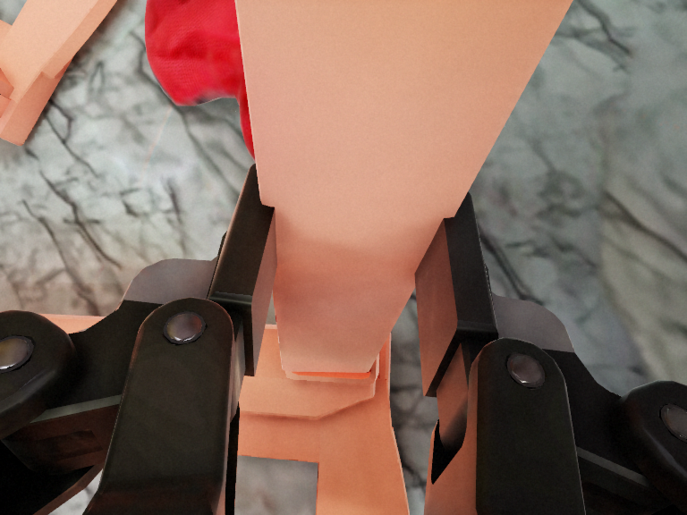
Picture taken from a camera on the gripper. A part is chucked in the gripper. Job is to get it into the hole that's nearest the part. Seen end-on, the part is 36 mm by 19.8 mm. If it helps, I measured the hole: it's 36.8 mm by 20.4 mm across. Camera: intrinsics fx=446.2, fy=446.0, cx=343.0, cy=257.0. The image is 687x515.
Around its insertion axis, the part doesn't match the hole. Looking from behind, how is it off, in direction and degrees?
Counter-clockwise by 4°

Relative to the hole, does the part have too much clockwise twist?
No.

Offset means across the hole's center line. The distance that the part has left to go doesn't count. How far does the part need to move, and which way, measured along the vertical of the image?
3.3 mm toward the bottom

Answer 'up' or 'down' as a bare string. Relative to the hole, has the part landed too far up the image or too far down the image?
up

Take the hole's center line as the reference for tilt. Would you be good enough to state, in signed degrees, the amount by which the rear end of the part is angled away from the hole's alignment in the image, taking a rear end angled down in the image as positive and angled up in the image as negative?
-20°

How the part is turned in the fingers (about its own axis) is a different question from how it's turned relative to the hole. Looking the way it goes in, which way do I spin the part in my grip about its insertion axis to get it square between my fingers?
Clockwise

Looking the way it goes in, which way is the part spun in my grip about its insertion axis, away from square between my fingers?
Counterclockwise

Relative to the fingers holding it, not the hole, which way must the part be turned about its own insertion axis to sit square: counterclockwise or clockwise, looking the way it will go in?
Clockwise

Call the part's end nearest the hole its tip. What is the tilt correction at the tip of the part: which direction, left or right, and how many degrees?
Right, 13°

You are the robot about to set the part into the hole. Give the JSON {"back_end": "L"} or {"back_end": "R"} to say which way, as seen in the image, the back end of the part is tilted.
{"back_end": "R"}

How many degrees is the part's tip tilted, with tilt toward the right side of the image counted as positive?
-13°
